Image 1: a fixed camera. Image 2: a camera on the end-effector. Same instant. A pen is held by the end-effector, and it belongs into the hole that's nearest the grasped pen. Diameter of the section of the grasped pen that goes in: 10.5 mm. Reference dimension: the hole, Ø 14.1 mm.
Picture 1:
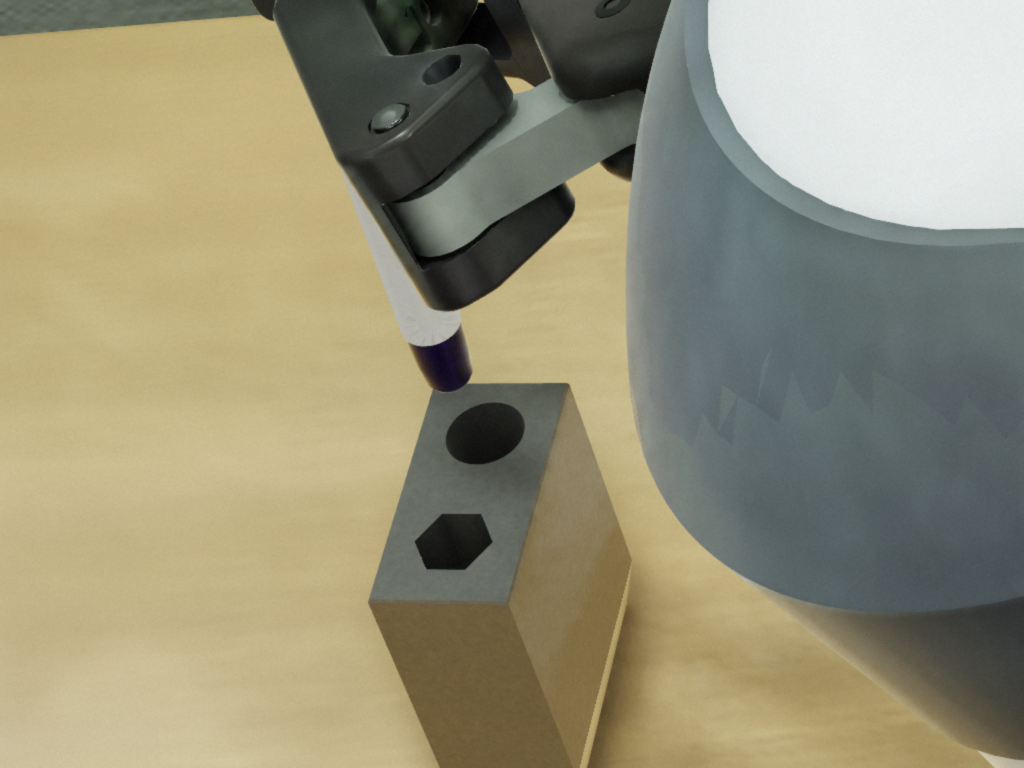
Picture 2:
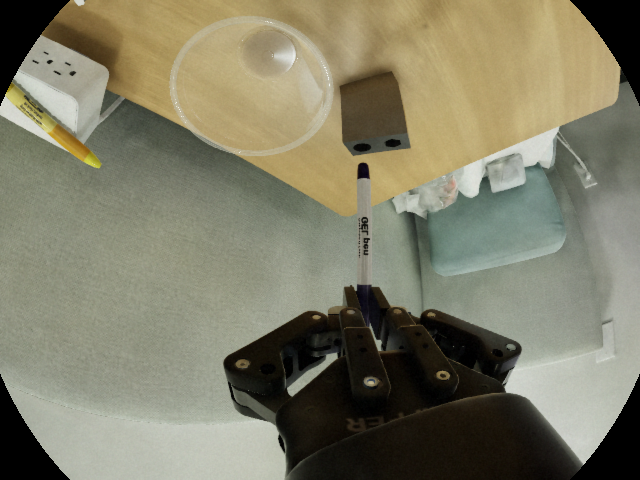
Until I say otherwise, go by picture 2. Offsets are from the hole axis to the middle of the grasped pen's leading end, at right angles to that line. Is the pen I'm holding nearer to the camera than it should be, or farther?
It's farther than it should be.
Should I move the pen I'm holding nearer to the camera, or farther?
I should move it nearer.
